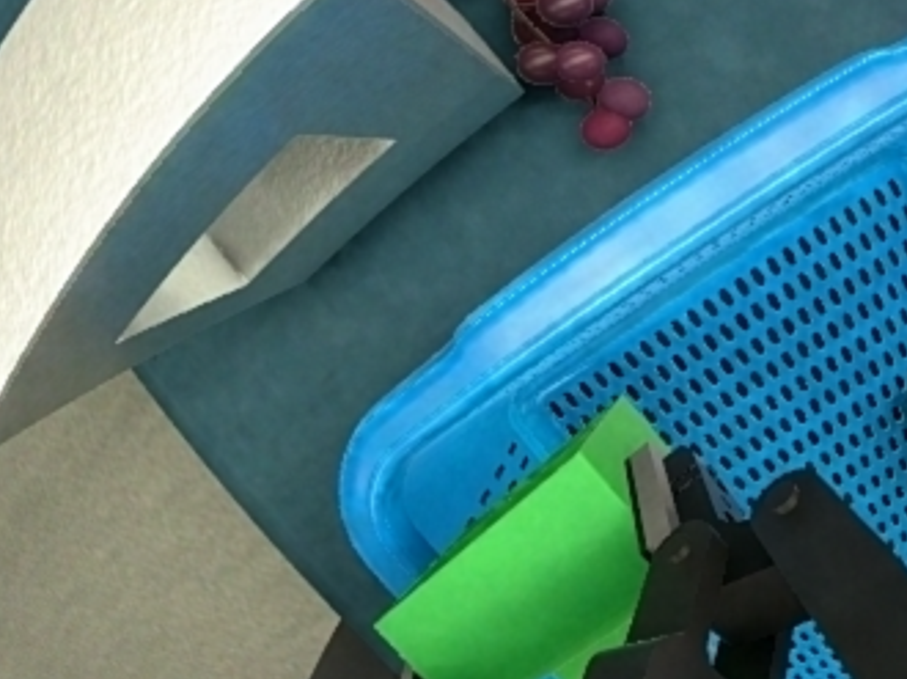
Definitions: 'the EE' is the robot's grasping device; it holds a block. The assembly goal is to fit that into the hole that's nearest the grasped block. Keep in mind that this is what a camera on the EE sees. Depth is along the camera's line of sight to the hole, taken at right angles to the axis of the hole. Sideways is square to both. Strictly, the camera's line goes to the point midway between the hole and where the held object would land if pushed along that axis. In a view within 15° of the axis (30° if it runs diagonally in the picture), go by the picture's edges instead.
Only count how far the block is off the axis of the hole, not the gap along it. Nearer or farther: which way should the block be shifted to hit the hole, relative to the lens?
Farther

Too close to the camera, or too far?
Too close.

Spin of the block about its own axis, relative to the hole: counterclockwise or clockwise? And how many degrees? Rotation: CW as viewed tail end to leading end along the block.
0°

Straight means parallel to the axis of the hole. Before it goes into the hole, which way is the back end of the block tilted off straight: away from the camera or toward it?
The back end is tilted 14° toward the camera.

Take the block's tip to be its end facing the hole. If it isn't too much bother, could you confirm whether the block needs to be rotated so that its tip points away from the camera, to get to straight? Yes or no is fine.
No

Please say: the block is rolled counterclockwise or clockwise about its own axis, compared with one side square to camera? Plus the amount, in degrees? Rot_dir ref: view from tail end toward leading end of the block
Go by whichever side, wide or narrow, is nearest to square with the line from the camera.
Counterclockwise, 24°
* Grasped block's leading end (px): (509, 499)
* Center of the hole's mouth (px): (264, 227)
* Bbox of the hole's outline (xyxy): [114, 134, 397, 344]
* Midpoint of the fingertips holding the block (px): (553, 570)
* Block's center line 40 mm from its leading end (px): (618, 619)
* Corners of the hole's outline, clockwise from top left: (296, 134), (397, 139), (246, 284), (114, 344)
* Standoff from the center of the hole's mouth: 89 mm
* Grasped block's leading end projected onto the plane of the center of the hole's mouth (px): (266, 210)
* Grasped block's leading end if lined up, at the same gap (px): (491, 496)
